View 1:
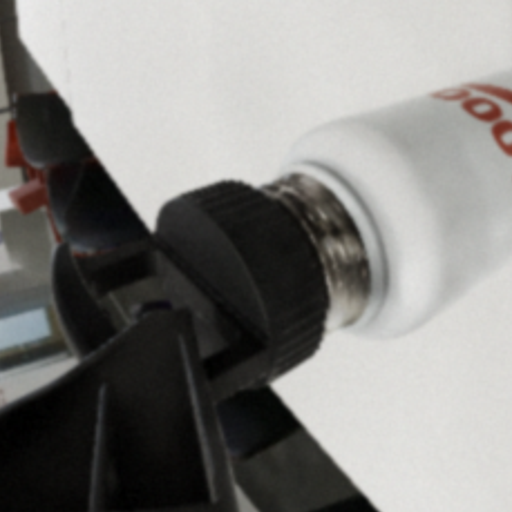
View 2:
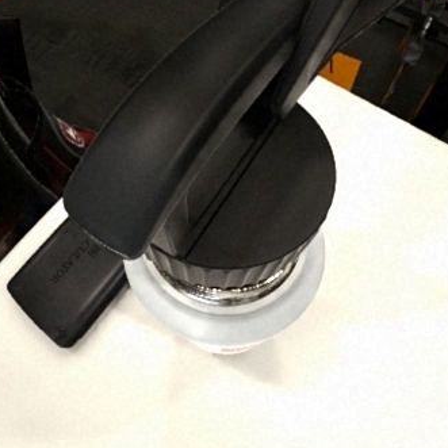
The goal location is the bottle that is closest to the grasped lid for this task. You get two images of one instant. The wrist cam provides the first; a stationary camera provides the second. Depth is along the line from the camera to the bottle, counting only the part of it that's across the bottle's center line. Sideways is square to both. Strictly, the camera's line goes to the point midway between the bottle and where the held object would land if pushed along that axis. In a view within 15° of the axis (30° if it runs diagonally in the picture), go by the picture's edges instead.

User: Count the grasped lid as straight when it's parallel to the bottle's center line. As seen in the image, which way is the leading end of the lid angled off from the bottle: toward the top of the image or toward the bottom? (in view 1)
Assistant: top

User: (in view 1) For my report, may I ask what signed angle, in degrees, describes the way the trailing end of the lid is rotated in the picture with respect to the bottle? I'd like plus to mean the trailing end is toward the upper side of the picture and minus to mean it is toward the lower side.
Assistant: -3°

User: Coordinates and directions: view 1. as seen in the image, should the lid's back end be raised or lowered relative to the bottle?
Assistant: it should be raised.

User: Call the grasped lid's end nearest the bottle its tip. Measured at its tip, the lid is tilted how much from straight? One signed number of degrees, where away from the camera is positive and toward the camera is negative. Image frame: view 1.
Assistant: +3°

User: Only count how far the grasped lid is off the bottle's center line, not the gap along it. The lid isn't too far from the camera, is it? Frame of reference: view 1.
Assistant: No, it isn't.

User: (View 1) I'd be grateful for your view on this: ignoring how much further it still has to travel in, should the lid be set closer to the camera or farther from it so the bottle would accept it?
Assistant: farther

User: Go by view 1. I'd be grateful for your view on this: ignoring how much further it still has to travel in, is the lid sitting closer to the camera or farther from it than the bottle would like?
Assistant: closer
